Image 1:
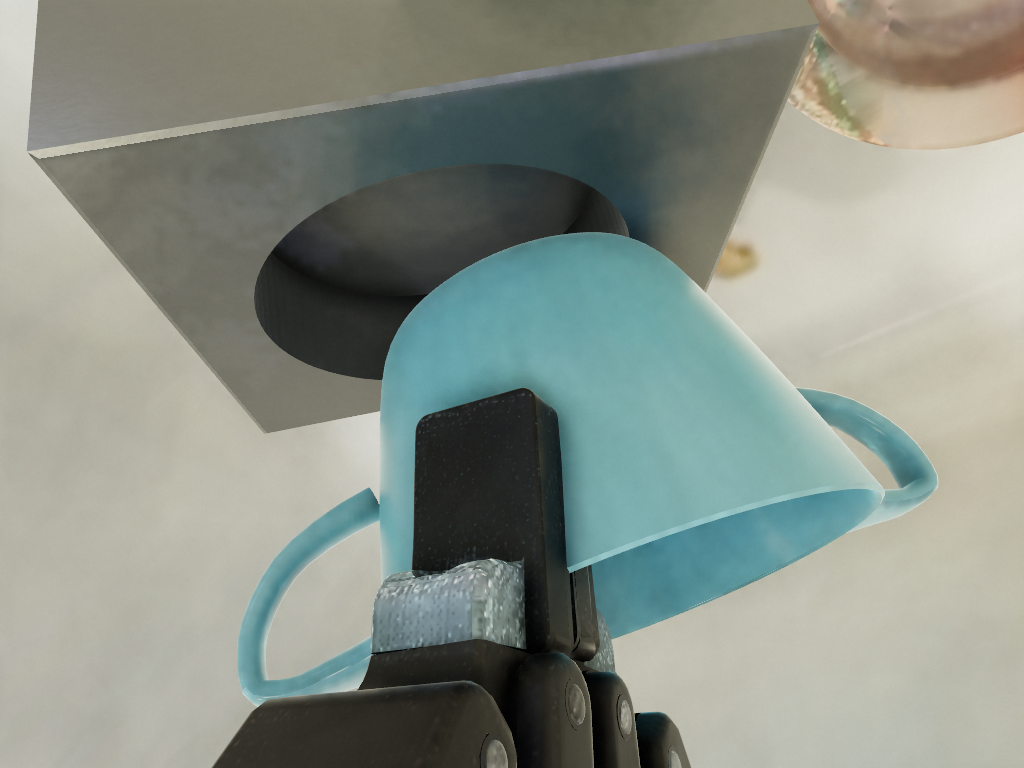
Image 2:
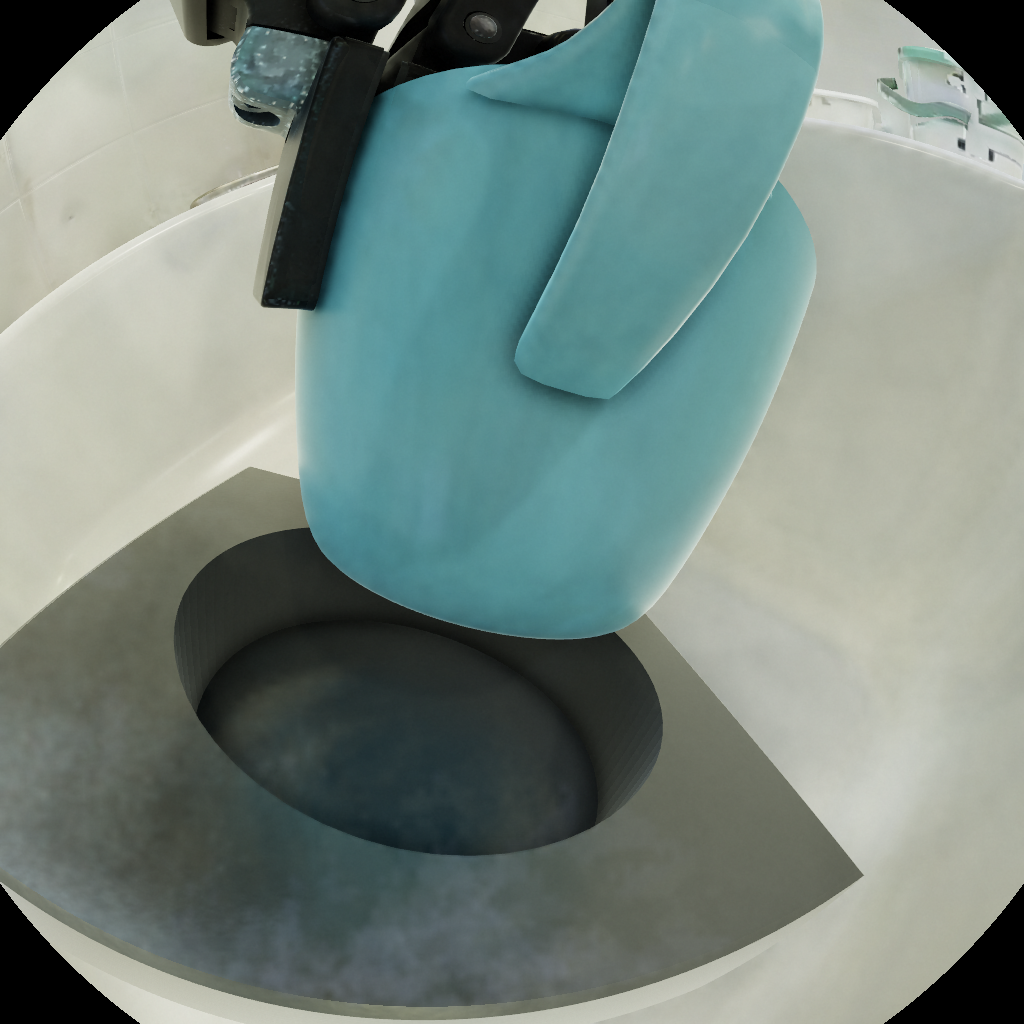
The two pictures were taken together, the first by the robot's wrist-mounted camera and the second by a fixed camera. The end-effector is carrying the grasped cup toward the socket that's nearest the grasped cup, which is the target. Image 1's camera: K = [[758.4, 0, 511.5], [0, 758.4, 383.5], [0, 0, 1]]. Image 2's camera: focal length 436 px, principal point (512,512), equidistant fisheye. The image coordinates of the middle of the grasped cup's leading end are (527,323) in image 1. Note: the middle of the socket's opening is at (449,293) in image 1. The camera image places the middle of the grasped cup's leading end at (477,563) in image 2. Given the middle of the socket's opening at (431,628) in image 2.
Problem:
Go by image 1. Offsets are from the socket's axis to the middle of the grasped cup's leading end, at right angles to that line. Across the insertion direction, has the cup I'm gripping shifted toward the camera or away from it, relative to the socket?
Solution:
It has shifted away from the camera.
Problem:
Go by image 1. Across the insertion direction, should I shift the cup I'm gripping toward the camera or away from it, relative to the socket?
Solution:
I should shift it toward the camera.
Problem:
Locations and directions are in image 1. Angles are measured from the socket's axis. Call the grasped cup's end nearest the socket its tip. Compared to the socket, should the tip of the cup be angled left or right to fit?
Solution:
Right.
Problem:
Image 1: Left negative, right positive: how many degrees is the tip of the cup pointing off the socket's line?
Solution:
-6.6°
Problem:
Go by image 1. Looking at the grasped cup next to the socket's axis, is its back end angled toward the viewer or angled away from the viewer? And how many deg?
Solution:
1.1 degrees toward
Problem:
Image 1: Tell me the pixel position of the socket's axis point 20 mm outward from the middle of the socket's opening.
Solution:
(465,373)
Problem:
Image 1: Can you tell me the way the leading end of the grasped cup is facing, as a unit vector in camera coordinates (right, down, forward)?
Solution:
[-0.32, -0.85, 0.43]
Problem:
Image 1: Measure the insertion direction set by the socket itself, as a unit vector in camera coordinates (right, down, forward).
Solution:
[-0.21, -0.89, 0.41]
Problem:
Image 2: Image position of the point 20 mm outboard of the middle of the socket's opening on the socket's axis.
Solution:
(462,517)
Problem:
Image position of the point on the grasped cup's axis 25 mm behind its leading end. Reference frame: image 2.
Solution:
(509,439)
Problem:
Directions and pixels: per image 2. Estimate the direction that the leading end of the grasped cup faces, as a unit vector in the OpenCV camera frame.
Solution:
[-0.25, 0.96, 0.14]
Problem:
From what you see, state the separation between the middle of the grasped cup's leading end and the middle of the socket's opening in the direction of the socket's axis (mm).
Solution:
7
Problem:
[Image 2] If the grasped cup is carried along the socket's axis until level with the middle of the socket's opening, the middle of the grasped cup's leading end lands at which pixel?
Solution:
(468,592)
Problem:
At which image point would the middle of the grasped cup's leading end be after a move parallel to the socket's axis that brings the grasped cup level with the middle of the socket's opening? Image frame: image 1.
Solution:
(520,299)
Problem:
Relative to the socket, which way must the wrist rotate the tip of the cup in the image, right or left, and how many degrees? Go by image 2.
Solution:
Left, 2.9 degrees
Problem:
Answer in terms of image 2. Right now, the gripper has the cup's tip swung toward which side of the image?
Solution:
Right
